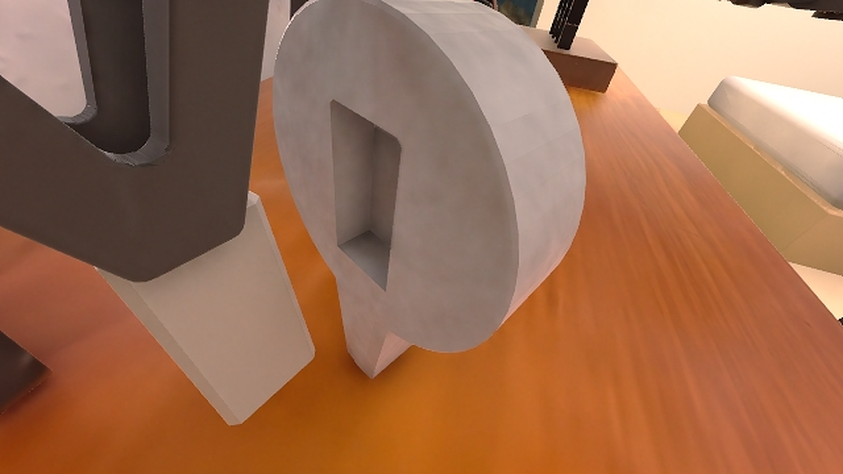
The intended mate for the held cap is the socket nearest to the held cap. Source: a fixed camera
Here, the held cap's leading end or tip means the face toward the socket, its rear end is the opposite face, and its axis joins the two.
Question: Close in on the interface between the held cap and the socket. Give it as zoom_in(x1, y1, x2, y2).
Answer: zoom_in(0, 0, 460, 460)
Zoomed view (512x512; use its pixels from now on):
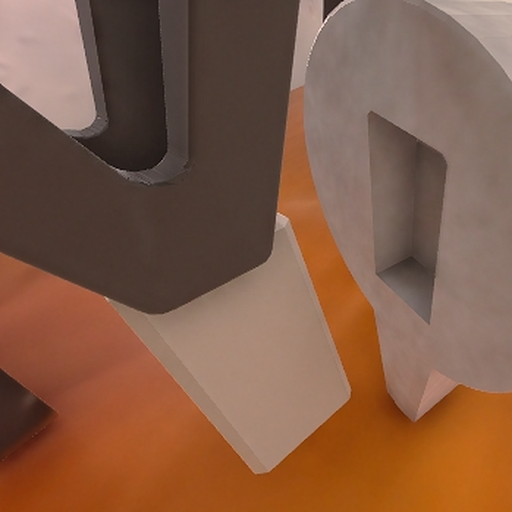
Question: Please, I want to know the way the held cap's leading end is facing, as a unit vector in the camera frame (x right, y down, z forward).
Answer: [0.59, -0.49, 0.64]
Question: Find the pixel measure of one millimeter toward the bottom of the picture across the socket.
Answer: 4.6
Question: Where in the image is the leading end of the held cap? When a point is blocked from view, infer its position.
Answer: (296, 298)
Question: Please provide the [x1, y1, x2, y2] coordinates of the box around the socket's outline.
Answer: [366, 107, 448, 325]
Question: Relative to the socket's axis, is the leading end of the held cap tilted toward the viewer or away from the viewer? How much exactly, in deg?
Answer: away, 5 degrees
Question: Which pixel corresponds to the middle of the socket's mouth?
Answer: (402, 230)
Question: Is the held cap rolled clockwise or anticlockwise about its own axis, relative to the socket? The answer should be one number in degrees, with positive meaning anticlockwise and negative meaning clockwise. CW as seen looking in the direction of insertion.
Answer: 10
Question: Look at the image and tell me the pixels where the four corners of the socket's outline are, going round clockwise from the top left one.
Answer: (366, 107), (448, 156), (429, 325), (375, 274)
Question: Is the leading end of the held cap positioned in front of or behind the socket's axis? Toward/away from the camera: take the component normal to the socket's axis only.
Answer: behind
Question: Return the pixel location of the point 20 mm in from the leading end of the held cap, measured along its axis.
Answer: (181, 368)
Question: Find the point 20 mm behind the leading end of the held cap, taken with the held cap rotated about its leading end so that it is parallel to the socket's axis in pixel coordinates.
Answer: (174, 357)
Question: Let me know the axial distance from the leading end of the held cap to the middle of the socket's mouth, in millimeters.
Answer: 24.8 mm
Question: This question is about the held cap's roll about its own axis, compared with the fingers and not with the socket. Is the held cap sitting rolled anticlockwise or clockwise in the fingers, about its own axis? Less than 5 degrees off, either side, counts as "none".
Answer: none
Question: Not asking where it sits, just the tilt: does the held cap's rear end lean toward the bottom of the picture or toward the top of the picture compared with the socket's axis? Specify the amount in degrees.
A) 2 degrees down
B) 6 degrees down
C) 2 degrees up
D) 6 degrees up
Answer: B
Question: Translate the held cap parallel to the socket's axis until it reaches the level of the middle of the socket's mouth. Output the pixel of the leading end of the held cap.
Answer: (400, 248)
